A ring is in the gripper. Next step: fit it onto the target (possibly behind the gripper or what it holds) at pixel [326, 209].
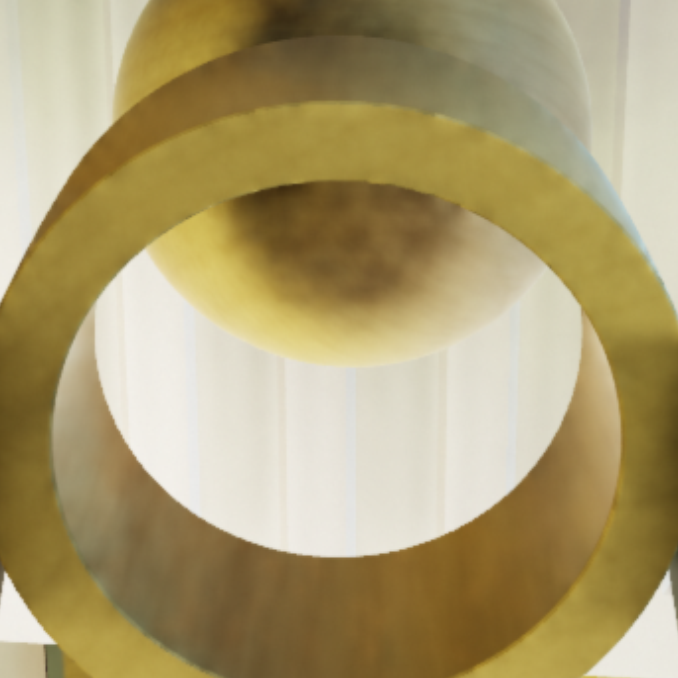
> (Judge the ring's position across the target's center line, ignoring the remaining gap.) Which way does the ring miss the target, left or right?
right
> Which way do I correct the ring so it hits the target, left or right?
left
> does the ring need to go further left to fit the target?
yes
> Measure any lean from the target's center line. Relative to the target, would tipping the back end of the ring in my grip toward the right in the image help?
No
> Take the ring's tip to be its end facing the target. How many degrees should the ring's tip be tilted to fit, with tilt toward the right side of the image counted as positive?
5°
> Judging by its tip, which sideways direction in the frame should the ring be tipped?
Right
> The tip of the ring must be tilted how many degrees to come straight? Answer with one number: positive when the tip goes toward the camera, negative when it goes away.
+2°
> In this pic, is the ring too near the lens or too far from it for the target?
Too far
